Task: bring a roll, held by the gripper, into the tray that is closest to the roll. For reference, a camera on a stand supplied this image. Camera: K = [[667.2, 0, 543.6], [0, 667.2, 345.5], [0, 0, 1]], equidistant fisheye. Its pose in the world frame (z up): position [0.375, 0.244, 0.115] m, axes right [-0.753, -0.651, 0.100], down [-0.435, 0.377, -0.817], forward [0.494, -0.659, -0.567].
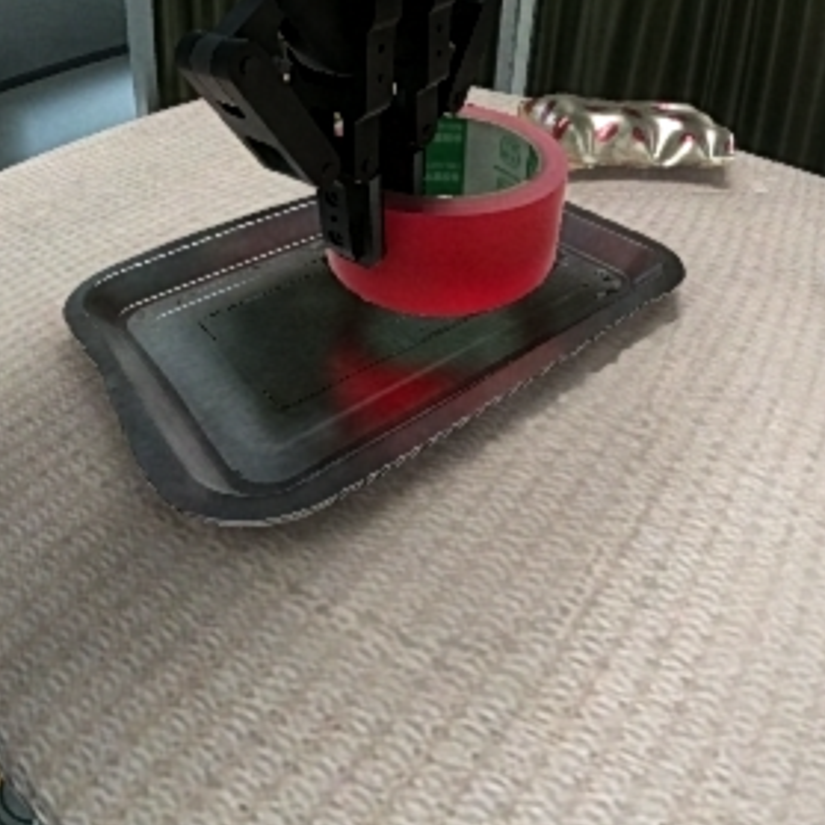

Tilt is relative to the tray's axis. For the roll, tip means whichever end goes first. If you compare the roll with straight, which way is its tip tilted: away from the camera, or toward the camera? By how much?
Away from the camera, 9 degrees
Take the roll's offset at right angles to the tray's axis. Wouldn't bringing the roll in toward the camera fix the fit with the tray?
Yes
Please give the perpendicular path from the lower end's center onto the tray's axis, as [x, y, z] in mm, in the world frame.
[9.6, 26.5, 0.0]
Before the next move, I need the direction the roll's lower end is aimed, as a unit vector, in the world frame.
[0.12, -0.11, -0.99]
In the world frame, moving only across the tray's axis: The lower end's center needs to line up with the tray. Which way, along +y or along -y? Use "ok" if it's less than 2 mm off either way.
+y
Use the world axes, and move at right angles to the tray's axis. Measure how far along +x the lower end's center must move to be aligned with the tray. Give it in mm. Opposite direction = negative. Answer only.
9.6
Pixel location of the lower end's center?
(441, 239)
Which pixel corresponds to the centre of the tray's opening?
(380, 271)
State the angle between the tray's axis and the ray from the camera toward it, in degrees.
61
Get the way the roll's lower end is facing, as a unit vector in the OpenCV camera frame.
[-0.12, 0.72, 0.69]
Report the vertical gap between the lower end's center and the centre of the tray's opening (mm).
10.7
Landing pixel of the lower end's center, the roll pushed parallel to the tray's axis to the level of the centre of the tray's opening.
(440, 261)
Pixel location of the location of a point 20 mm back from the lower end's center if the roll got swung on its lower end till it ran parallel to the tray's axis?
(442, 198)
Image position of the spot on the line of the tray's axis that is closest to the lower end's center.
(380, 249)
